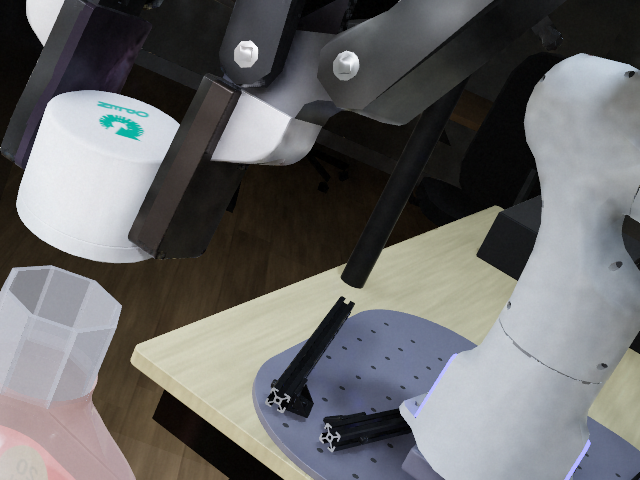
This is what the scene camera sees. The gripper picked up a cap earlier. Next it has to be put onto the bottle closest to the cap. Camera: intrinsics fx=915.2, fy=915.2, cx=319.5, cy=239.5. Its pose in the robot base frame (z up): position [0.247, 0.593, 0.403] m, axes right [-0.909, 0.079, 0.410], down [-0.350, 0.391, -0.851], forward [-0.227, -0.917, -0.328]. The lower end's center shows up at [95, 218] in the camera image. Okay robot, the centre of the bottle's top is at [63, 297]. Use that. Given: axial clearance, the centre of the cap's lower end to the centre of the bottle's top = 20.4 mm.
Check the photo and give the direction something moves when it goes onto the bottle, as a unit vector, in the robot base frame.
[0.00, 0.00, -1.00]

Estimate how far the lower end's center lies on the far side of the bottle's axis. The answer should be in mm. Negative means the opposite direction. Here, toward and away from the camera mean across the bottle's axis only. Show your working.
Lower end at [95, 218], bottle at [63, 297]
Gap along the axis ≈ 20.4 mm
Pushed straight on, it lands at [64, 298]
Its miss has a component of 0.3 px nearer to the camera
Scale that way ≈ 2.18 px/mm
Offset = 0.3 / 2.18 = 0.1 mm
Answer: -0.1

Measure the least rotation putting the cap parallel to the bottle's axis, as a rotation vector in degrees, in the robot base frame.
[7, -5, 0]

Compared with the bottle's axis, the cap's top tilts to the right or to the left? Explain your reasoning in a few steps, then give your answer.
Lower end at [95, 218]
20 mm back along its center line: [117, 137]
If it were straight, that would be at [127, 135]
The difference has a component of 8.1 px to the left
At about 5.02 px/mm, that's 8.1 / 5.02 = 1.6 mm
Its top leans asin(1.6 / 20) = 5° that way, so its lower end points to the right
Answer: left

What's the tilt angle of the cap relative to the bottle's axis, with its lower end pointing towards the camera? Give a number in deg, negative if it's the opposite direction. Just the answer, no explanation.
-7

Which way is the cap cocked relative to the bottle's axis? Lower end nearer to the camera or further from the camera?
further
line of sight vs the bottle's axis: 62°
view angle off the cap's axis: 59°
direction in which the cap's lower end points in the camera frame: [-0.34, 0.82, 0.46]
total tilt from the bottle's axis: 9°
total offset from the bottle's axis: 0.3 mm
